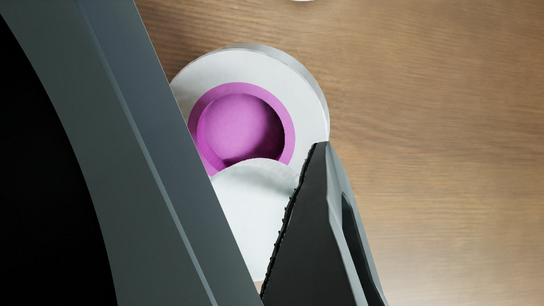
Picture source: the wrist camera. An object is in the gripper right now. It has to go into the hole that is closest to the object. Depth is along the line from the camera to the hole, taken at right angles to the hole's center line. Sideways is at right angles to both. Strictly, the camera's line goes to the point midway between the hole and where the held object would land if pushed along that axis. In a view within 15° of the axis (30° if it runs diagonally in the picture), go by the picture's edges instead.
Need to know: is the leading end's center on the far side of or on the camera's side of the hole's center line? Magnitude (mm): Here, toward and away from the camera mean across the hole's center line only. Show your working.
Leading end at x=261, y=211, hole at x=240, y=137
Gap along the axis ≈ 35.1 mm
Pushed straight in, it lands at x=279, y=166
Its miss has a component of 7.4 px away from the camera
Scale that way ≈ 2.68 px/mm
Offset = 7.4 / 2.68 = 2.8 mm
Final answer: 2.8 mm to the far side
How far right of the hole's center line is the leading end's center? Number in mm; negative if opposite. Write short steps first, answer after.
Leading end at x=261, y=211, hole at x=240, y=137
Gap along the axis ≈ 35.1 mm
Pushed straight in, it lands at x=279, y=166
Its miss has a component of 48.3 px right
Scale that way ≈ 2.89 px/mm
Offset = 48.3 / 2.89 = 16.7 mm
Final answer: 16.7
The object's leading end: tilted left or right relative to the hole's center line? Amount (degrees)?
10° right
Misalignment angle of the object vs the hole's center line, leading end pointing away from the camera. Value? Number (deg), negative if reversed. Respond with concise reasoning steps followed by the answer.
If it were straight, the object would be seen about 28° from end-on
It's seen about 19° from end-on
Its tail end leans 28 - 19 = 9° towards the camera, so its leading end points away from the camera
Final answer: 9
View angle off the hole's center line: 22°
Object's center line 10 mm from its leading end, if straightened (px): x=255, y=228
